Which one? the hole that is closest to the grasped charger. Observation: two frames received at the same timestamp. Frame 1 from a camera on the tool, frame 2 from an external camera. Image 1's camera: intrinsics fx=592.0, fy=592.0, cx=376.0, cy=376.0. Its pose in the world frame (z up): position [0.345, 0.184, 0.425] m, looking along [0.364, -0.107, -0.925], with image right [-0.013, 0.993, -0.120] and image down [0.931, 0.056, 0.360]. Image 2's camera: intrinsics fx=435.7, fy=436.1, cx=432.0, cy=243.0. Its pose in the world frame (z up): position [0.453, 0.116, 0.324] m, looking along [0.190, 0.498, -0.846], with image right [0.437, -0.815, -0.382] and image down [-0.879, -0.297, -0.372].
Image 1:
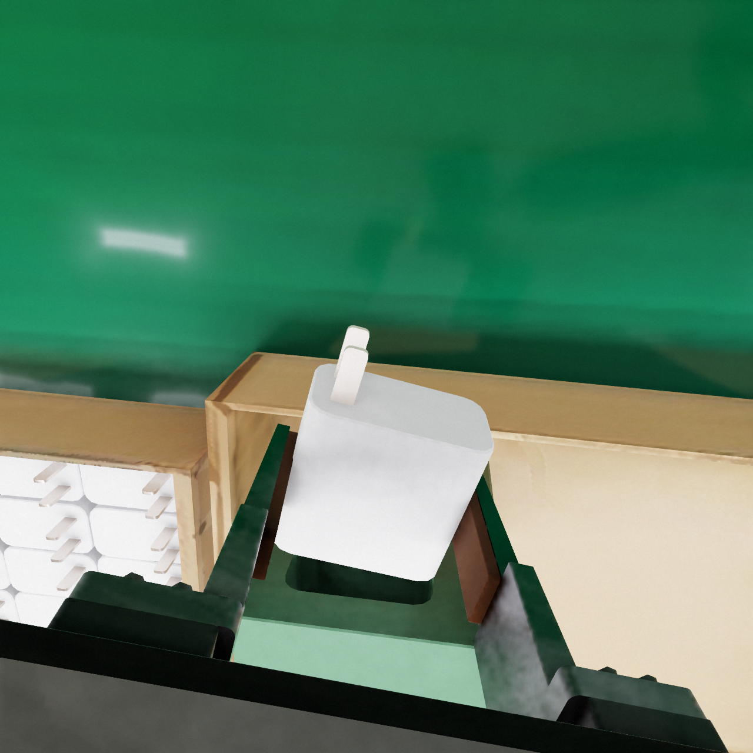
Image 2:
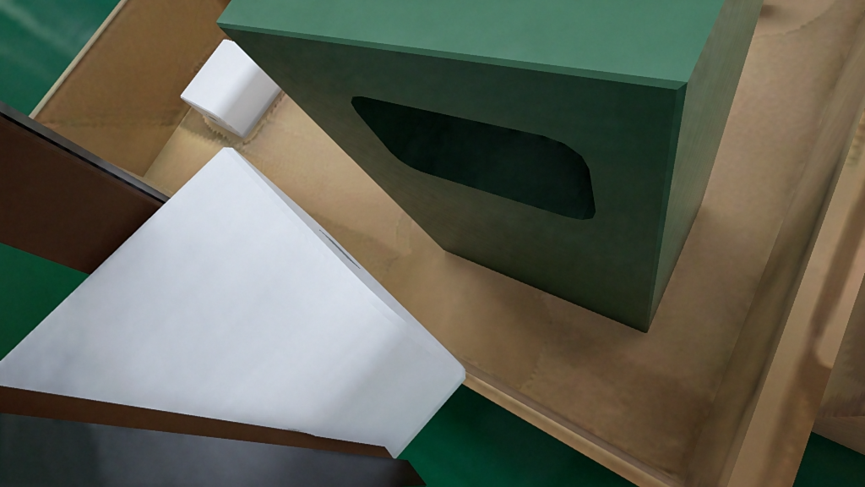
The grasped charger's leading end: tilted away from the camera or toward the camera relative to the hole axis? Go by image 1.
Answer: Away
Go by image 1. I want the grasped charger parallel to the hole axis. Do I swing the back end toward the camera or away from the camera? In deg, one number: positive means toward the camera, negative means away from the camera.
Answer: -7
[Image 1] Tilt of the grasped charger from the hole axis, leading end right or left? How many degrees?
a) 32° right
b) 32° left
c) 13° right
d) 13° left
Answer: d
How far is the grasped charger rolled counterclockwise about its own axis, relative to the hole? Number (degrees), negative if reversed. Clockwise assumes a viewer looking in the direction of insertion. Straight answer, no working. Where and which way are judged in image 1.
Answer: 7
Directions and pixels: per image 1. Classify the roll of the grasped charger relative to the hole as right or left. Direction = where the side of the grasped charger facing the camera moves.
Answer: Right
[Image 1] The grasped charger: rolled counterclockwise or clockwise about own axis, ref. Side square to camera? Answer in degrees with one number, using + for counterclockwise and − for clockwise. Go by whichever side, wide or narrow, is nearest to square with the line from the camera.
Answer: 12
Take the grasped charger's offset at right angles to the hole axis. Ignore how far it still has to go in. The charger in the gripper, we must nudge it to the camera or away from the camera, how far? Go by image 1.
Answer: Away from the camera, 20.2 mm.
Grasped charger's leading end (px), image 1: (355, 535)
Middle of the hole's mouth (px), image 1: (361, 569)
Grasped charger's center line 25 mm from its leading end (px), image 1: (378, 473)
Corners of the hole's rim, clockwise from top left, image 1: (300, 536), (434, 551), (432, 607), (280, 588)
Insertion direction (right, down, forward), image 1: [-0.05, 0.93, 0.37]
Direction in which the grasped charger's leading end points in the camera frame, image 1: [-0.28, 0.84, 0.46]
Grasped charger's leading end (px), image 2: (338, 248)
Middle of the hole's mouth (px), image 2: (467, 158)
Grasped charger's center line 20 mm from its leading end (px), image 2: (244, 346)
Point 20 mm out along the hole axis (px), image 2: (421, 243)
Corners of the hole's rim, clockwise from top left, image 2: (338, 91), (585, 144), (598, 226), (401, 165)
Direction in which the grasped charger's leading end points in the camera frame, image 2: [0.68, -0.73, 0.12]
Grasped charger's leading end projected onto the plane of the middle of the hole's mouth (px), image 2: (428, 92)
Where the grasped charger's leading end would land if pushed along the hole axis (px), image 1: (352, 609)
